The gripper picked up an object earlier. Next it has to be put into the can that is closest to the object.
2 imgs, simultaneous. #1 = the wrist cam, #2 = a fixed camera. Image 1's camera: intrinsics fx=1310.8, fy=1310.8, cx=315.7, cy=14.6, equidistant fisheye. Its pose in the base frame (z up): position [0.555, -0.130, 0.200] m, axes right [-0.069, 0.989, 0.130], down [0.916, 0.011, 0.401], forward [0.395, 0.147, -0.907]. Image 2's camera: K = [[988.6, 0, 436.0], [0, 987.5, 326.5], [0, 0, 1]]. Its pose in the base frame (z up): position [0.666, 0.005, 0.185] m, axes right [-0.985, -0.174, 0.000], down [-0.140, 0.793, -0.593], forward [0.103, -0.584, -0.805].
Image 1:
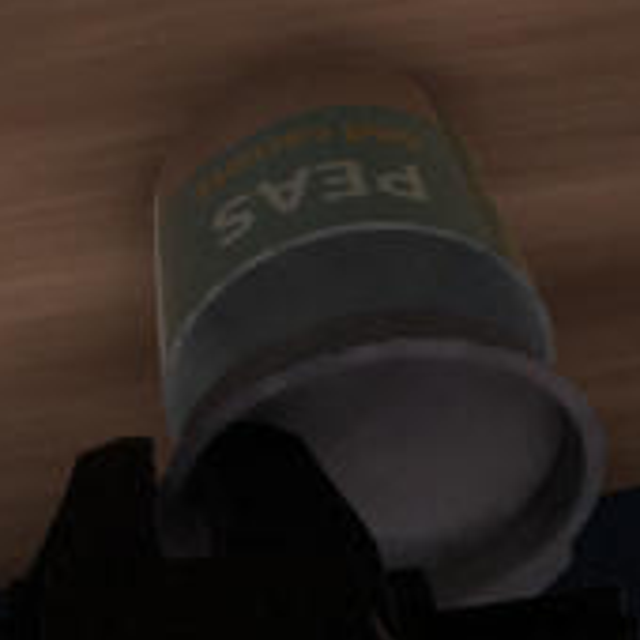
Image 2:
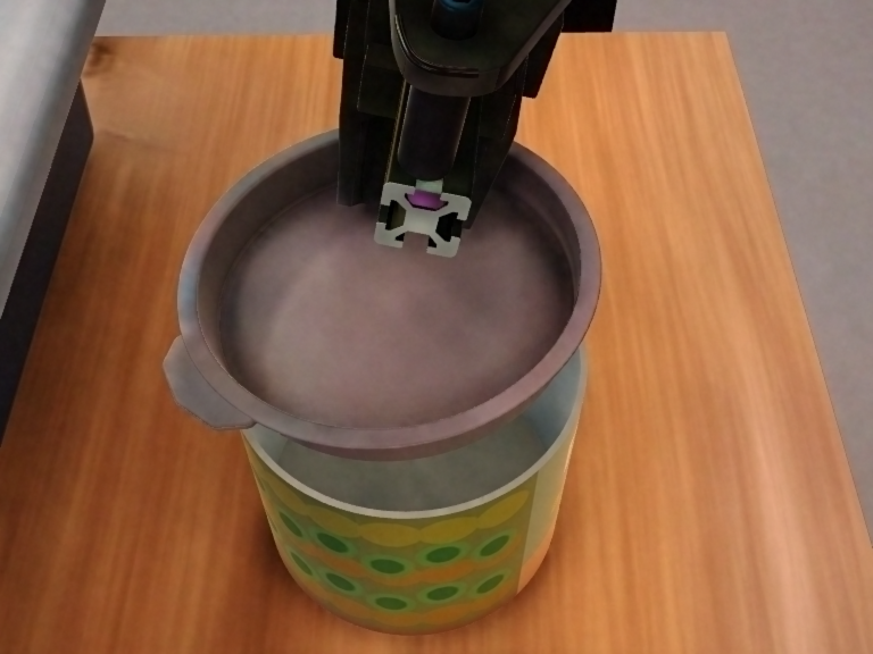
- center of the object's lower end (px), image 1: [373, 455]
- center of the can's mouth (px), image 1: [362, 388]
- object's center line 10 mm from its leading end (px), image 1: [385, 504]
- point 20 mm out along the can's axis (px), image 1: [384, 474]
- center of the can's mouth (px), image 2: [407, 354]
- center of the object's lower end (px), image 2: [395, 302]
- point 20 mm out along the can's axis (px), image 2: [404, 282]
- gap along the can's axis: 13.9 mm
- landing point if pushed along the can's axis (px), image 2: [397, 351]
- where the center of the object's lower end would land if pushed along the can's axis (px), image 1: [359, 397]

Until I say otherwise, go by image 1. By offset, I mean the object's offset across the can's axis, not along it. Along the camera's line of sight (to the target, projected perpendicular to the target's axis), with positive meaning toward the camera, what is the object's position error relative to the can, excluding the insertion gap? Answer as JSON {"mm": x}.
{"mm": -1.7}

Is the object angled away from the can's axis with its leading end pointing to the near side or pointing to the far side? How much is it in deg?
4.4° to the near side

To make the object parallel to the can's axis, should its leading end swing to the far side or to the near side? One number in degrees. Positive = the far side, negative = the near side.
+4.4

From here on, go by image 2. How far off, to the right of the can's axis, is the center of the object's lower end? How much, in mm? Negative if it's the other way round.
-1.7

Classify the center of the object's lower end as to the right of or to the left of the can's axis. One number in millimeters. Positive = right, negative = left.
-1.7

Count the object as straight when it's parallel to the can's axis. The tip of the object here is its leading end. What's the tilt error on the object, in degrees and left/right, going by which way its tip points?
4.4° right

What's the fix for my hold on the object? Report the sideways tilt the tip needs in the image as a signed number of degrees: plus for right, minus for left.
-4.4°
